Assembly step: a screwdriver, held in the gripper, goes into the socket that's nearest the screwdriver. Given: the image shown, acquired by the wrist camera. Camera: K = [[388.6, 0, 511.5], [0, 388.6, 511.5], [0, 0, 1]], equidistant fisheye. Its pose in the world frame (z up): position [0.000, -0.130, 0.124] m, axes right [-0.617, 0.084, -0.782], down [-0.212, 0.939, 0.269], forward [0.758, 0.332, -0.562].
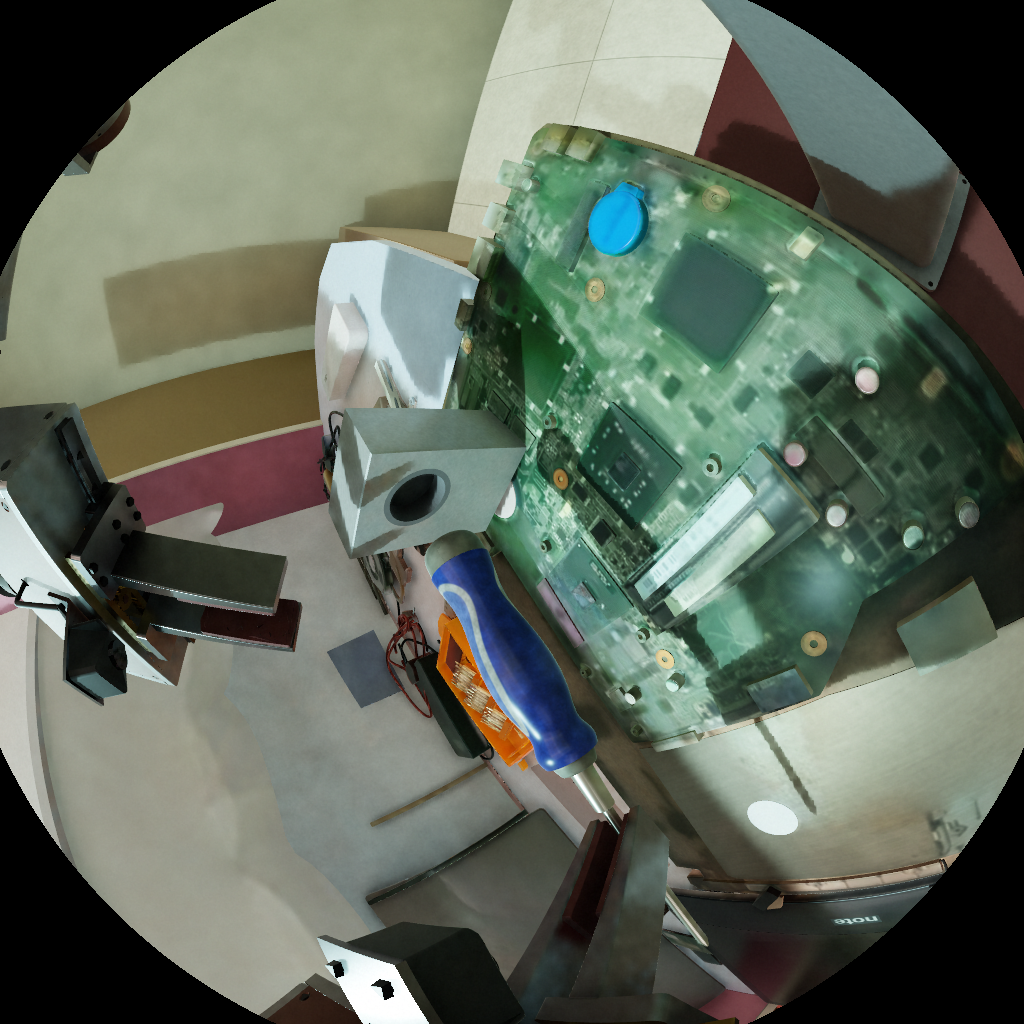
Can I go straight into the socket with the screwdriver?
Not yet. Tilt the screwdriver's rear end 6° right and 7° closer to the camera, pivoting on its leading end. Then push it straight in.

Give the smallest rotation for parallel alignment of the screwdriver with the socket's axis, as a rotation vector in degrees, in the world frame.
[-1, -2, 9]

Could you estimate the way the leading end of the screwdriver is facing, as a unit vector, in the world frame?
[0.77, -0.64, -0.04]

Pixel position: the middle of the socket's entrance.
(418, 498)

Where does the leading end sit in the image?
(445, 539)

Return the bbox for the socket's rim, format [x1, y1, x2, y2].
[389, 473, 445, 521]

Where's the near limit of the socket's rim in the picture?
(406, 481)

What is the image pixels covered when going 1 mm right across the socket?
2.5

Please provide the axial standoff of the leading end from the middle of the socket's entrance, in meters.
0.023

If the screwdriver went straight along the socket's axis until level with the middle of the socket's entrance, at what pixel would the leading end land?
(418, 499)

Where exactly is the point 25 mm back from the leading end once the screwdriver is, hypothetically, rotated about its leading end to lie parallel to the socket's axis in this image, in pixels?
(481, 590)
